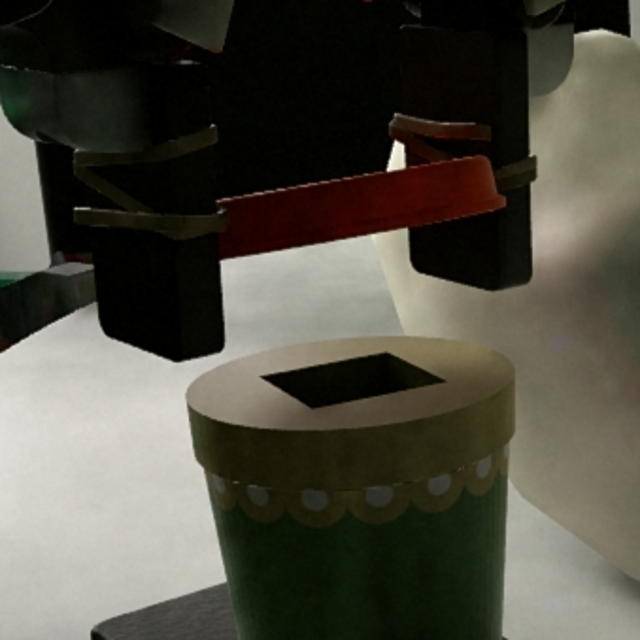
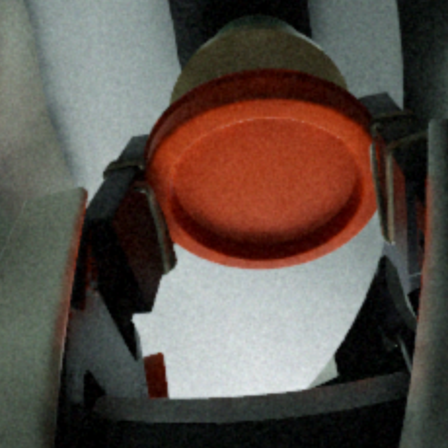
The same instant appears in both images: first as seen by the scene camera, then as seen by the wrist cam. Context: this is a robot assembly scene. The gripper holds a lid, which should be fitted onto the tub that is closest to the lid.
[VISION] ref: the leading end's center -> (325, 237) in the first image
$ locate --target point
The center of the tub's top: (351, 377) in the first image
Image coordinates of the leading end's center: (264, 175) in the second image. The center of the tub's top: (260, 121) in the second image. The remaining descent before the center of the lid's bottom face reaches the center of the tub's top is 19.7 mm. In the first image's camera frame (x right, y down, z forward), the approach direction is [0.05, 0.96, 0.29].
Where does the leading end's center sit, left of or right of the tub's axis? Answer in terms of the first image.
Left
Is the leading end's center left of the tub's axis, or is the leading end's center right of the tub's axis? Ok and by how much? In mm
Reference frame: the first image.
1.9 mm left
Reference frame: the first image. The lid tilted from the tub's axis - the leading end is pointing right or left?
Right
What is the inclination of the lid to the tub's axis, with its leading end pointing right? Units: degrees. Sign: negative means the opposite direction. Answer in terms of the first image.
5
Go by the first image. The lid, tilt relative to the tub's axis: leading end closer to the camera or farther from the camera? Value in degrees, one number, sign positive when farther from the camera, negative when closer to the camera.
-10
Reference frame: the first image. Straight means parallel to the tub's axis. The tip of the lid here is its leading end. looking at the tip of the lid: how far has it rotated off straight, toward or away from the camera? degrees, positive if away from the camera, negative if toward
-10°
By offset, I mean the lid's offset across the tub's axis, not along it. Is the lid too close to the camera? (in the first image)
No.
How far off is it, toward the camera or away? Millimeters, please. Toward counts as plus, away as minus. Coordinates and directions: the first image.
-3.8 mm
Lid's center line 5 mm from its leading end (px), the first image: (318, 202)
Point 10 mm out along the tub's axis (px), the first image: (345, 309)
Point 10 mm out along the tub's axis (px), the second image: (262, 138)
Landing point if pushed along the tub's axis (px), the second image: (261, 136)
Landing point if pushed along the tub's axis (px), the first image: (337, 371)
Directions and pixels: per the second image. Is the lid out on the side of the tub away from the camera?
Yes
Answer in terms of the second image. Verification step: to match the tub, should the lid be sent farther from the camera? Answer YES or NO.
NO
